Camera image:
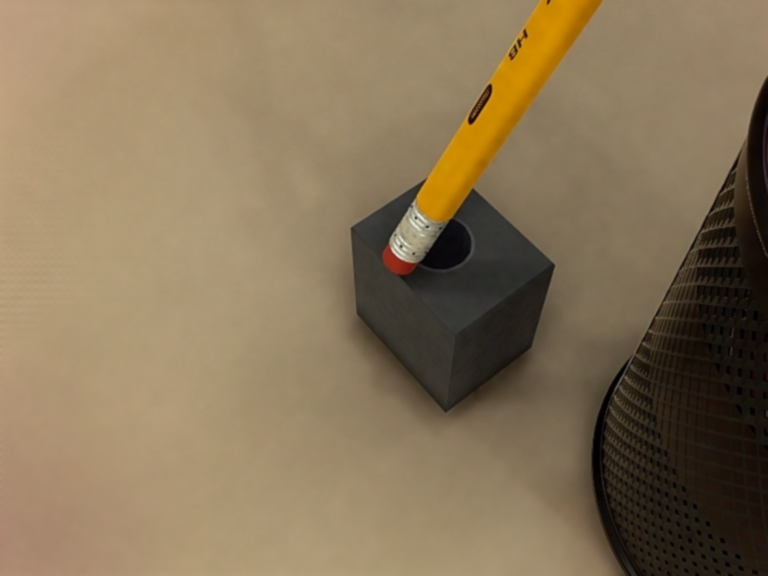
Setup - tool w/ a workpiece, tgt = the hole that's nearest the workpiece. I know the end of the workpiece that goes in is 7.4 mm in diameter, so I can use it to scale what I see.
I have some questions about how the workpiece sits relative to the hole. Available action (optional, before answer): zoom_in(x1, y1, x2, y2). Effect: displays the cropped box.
zoom_in(270, 140, 560, 430)
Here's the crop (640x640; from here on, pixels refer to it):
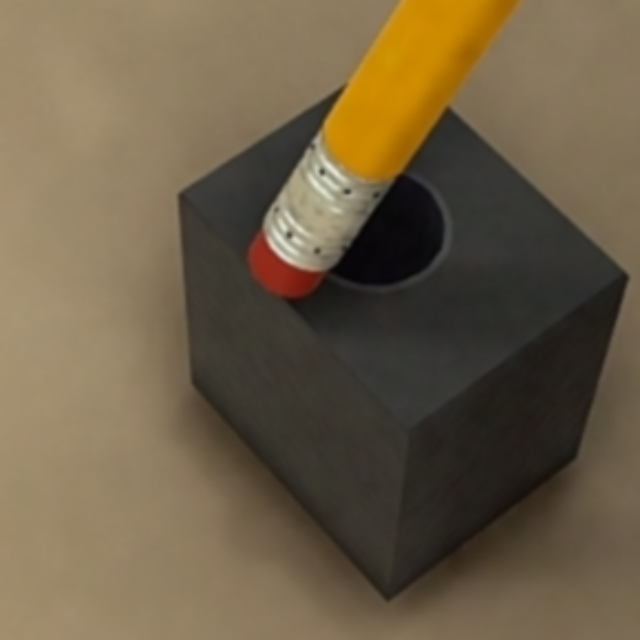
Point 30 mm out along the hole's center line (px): [391, 6]
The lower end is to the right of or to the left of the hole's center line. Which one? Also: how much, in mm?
8.1 mm left
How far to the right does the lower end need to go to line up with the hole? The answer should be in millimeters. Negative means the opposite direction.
8.1
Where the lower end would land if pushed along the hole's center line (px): [281, 288]
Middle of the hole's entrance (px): [374, 225]
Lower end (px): [281, 269]
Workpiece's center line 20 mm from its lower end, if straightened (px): [282, 130]
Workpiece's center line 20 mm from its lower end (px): [380, 119]
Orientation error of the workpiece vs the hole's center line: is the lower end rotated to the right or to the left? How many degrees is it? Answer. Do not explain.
22.8° left
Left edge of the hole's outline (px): [302, 222]
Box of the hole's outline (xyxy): [303, 168, 444, 285]
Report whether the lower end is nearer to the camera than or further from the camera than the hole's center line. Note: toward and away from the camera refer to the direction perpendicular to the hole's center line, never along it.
Nearer
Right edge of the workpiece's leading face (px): [316, 280]
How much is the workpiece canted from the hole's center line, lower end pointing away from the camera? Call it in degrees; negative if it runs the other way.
-8.9
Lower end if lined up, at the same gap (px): [375, 206]
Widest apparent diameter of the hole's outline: 142 px
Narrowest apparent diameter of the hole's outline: 117 px
